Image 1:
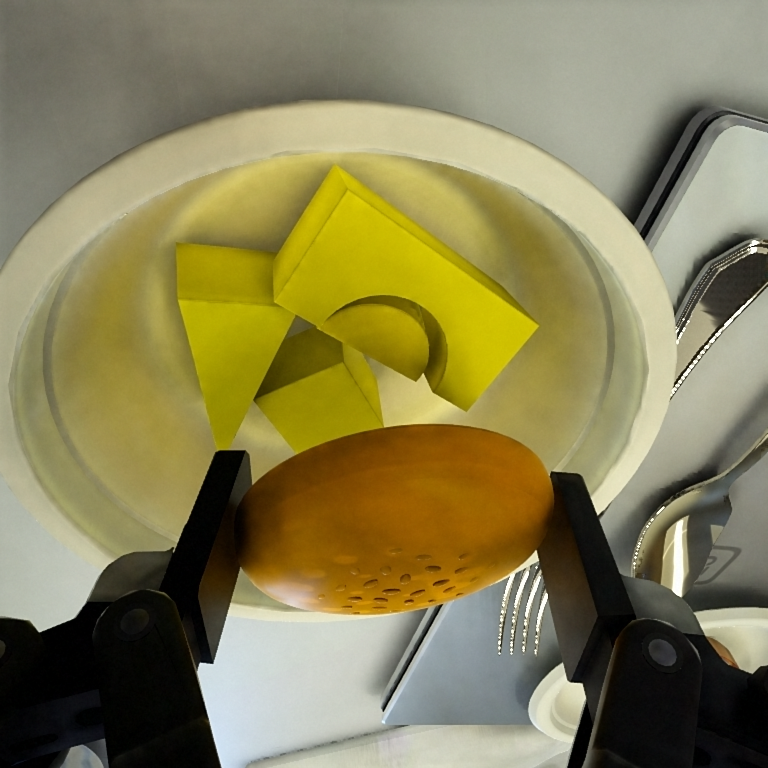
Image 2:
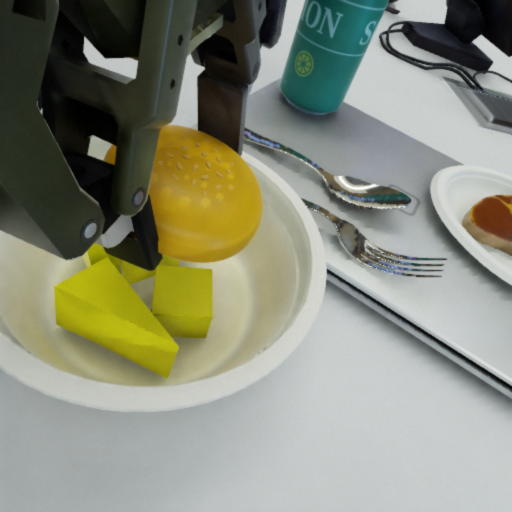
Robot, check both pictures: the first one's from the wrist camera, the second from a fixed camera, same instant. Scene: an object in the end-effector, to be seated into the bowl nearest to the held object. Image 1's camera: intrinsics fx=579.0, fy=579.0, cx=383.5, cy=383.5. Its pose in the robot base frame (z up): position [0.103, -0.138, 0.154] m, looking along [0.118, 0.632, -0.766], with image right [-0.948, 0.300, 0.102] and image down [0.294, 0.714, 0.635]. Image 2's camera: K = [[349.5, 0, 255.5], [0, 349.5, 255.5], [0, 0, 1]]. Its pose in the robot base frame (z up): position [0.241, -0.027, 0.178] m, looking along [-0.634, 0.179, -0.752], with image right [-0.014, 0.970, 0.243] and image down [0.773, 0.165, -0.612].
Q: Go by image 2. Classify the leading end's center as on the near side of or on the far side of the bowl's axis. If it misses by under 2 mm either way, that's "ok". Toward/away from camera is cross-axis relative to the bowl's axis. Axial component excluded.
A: Far side
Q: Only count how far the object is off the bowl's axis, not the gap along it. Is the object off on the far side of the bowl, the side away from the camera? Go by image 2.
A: Yes
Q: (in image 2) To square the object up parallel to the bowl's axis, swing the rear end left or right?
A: Left
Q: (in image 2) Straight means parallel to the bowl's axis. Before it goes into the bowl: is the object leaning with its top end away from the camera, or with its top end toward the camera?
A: toward
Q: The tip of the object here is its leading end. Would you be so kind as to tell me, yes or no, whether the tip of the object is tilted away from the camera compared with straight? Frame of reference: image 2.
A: Yes
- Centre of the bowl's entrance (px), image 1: (346, 454)
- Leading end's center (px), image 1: (392, 511)
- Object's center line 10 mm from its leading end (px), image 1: (398, 553)
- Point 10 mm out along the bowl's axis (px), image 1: (348, 486)
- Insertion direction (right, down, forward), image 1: [-0.10, -0.64, 0.77]
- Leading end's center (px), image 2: (186, 195)
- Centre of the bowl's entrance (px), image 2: (163, 225)
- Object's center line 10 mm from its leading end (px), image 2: (193, 179)
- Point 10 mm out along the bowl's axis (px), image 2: (164, 209)
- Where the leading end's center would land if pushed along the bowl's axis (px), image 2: (183, 217)
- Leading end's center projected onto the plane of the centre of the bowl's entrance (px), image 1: (385, 466)
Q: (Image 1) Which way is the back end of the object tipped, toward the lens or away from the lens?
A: Away from the lens
